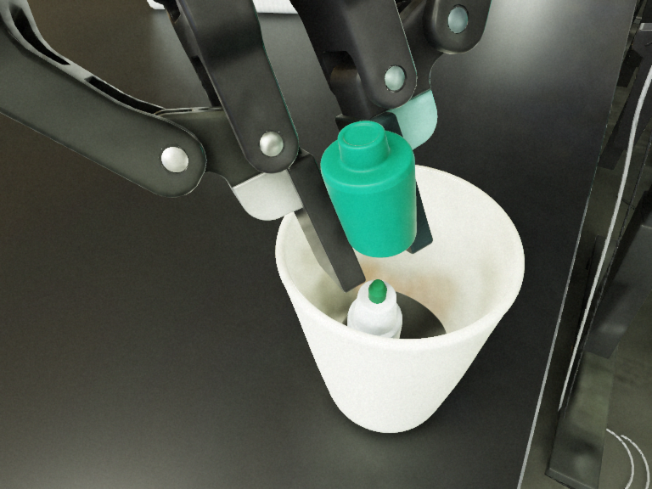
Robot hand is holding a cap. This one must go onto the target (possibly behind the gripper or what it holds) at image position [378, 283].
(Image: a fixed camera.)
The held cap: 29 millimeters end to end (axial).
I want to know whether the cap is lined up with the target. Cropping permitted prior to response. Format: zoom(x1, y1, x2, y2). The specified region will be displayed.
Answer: zoom(280, 110, 500, 330)
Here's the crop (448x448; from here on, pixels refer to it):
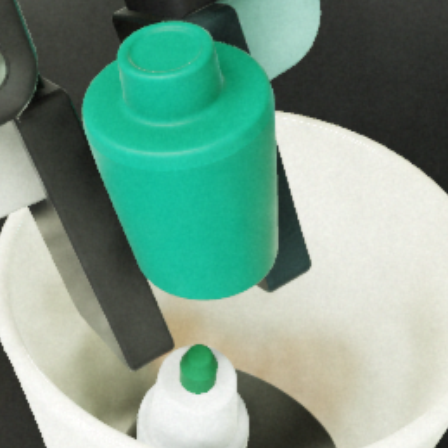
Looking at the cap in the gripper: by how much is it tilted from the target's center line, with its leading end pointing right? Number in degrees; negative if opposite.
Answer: +8
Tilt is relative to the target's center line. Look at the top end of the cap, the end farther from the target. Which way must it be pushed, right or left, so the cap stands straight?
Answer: Right
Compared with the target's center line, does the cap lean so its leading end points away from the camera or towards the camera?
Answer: Away
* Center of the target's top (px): (199, 352)
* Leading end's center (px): (205, 249)
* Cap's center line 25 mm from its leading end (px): (174, 81)
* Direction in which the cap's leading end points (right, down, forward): [0.22, 0.63, 0.74]
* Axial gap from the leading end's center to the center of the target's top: 20 mm
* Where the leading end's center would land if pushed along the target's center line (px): (203, 350)
